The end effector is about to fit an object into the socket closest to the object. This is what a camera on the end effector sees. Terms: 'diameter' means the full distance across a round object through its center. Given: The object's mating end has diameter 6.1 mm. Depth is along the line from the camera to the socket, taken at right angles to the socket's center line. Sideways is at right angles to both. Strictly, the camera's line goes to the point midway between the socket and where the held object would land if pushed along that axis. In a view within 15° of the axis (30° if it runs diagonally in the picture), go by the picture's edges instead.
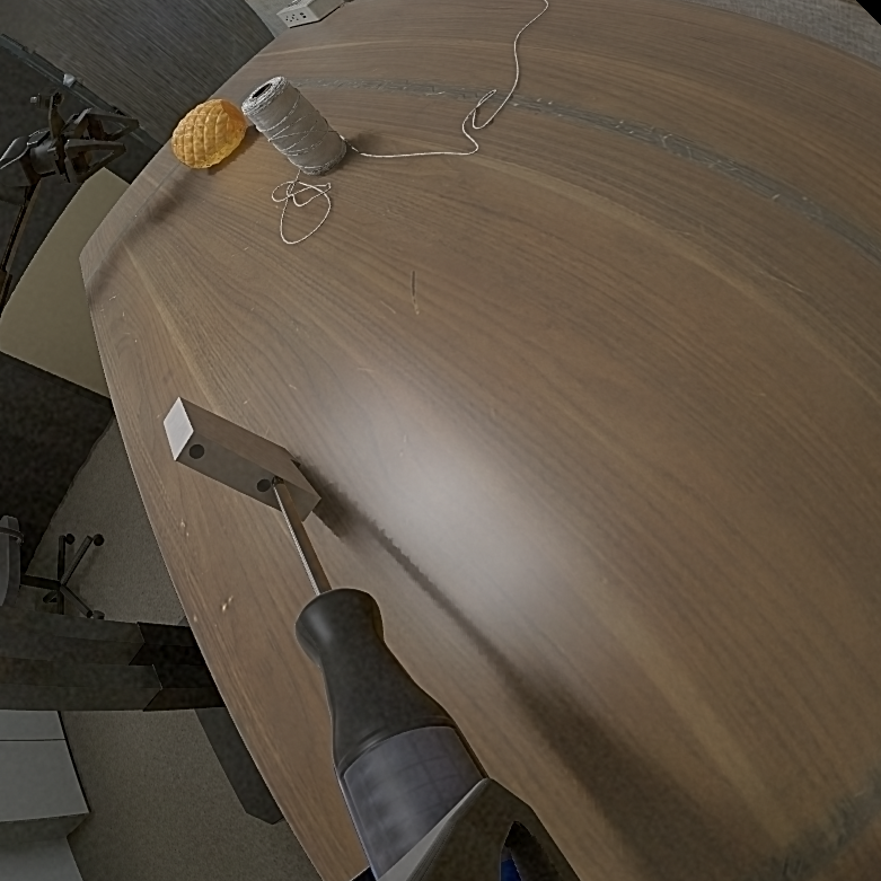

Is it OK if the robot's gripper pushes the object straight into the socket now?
Not yet. Tilt the object's tail end 5.9 deg right and 6.0 deg to the far side, pivoting on its leading end. Shift the object 7 mm left and 1 mm to the far side. Then slide it straight in.
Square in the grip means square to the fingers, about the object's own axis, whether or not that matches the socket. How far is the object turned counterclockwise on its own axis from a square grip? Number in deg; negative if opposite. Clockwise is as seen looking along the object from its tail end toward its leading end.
9.0
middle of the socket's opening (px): (263, 485)
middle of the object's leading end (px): (275, 476)
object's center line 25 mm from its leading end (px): (284, 500)
